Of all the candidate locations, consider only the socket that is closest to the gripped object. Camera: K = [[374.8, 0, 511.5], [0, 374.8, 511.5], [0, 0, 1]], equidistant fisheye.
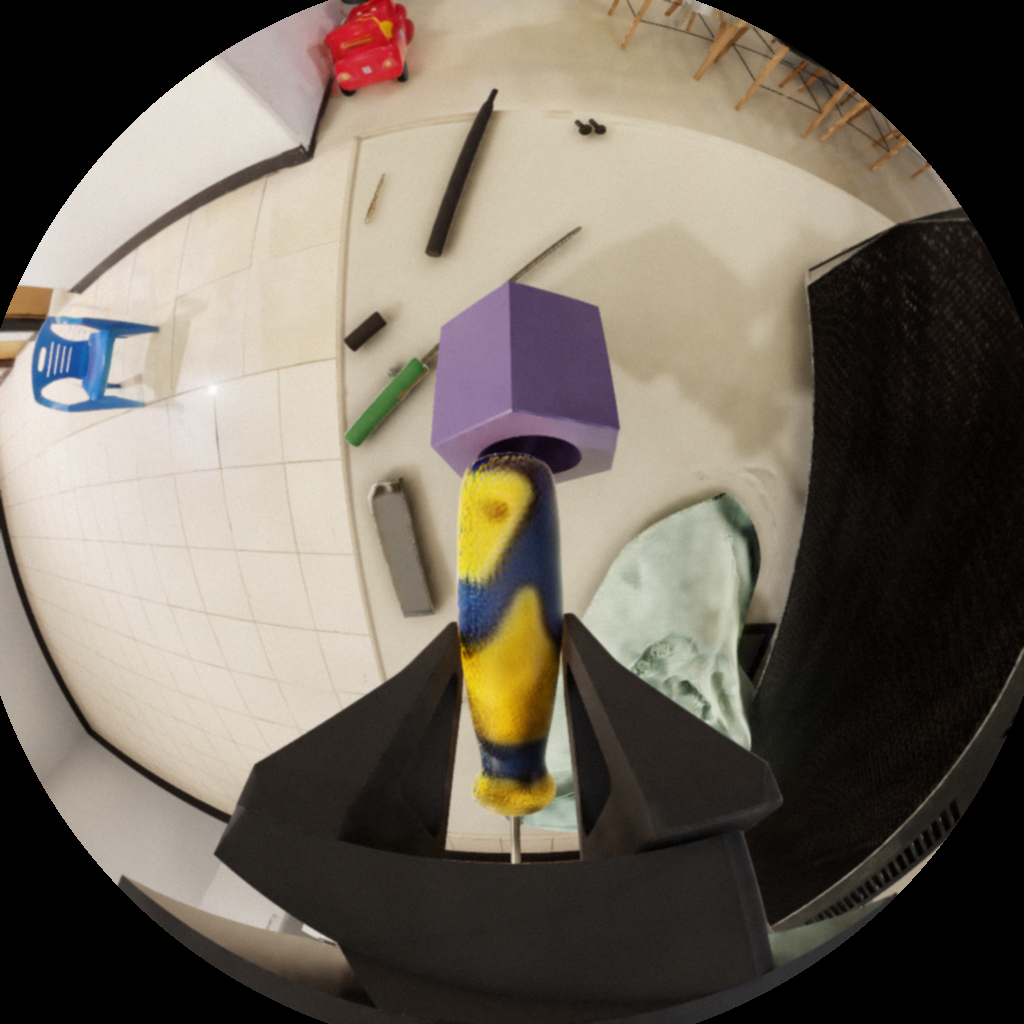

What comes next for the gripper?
Tilt the gripped object's tail end 4° toward the camera, pivoting on its leading end. Shift the gripped object 0.68 cm right and 0.23 cm away from the camera. Then guide it straight in.
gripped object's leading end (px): (507, 460)
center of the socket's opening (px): (529, 458)
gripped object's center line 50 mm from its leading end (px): (511, 628)
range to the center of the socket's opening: 11.7 cm
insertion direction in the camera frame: [-0.02, -0.97, 0.25]
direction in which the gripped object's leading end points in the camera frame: [-0.02, -0.98, 0.17]
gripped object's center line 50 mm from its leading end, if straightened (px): (510, 629)
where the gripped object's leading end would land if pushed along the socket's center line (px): (507, 456)
